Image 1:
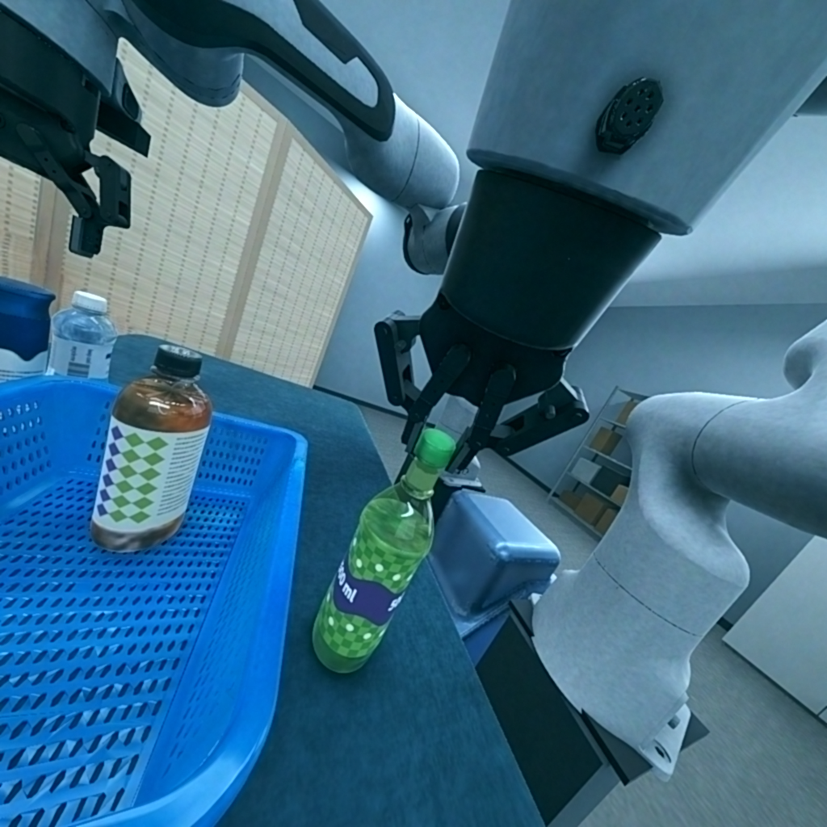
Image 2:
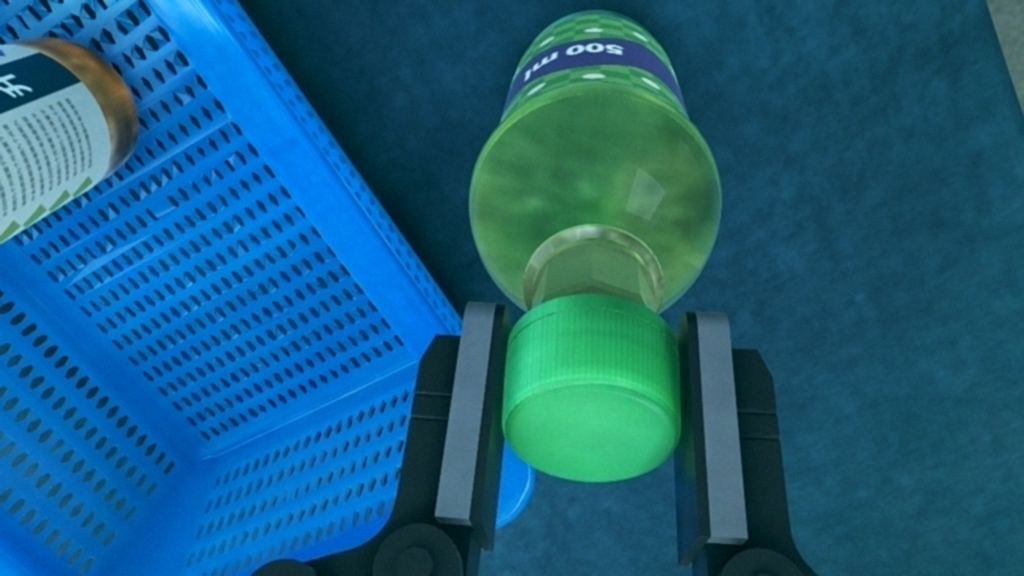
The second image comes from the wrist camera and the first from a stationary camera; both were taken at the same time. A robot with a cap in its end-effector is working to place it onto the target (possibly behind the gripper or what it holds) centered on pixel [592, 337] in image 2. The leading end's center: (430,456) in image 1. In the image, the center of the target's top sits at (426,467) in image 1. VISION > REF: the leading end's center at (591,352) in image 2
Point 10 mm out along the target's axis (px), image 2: (592,367)
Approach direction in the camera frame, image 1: [-0.41, 0.89, 0.20]
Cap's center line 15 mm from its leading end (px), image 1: (437,442)
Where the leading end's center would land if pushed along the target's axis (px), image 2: (591,324)
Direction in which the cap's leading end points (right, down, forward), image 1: [-0.35, 0.82, 0.45]

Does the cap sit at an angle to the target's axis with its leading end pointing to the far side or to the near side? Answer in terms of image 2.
Near side

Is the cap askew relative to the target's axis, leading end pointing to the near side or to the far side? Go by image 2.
Near side
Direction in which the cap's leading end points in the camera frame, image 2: [0.09, -0.70, 0.71]

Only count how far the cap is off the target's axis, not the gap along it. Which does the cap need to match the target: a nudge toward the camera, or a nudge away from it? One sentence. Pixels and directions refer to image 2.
It needs a nudge away from the camera.

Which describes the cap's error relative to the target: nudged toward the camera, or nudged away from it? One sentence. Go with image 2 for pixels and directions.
It's nudged toward the camera.
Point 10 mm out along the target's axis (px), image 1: (431,456)
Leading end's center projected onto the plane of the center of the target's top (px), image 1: (426,465)
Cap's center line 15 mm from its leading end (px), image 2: (590,421)
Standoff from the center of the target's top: 9.5 mm
